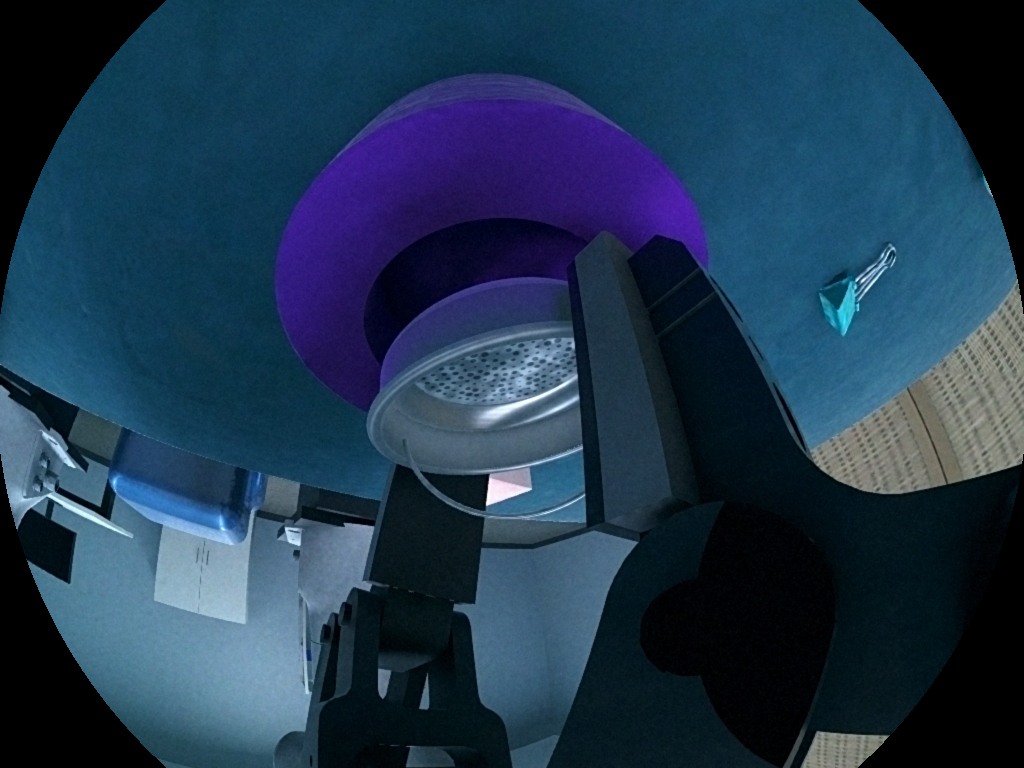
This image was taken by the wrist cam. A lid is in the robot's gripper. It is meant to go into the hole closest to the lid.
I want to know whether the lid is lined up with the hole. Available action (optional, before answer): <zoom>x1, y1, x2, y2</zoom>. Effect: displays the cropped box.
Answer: <zoom>250, 90, 700, 540</zoom>
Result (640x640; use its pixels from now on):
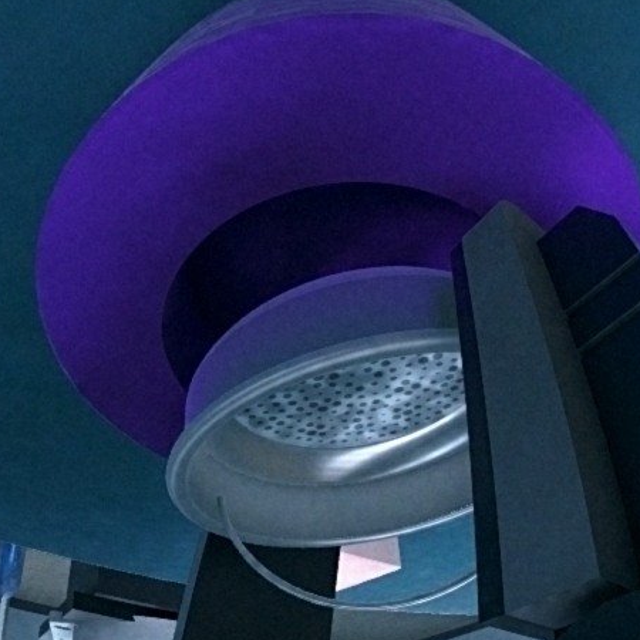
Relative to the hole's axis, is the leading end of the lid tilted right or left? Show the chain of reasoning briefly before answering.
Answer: Leading end at [363, 377]
30 mm back along its center line: [414, 598]
If it were straight, that would be at [387, 597]
The difference has a component of 27.0 px right
At about 9.26 px/mm, that's 27.0 / 9.26 = 2.9 mm
Its rear end leans asin(2.9 / 30) = 6° that way, so its leading end points left
Answer: left
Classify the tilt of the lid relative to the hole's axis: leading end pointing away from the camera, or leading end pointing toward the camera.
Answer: toward
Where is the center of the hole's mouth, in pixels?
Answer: [352, 351]
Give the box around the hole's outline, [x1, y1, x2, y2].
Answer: [161, 182, 535, 450]
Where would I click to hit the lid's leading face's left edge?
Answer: [212, 406]
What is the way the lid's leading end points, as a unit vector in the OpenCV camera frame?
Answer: [-0.19, -0.85, 0.50]
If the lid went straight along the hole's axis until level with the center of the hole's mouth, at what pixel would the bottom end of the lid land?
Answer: [360, 348]
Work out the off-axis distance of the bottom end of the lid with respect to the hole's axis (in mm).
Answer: 1.3
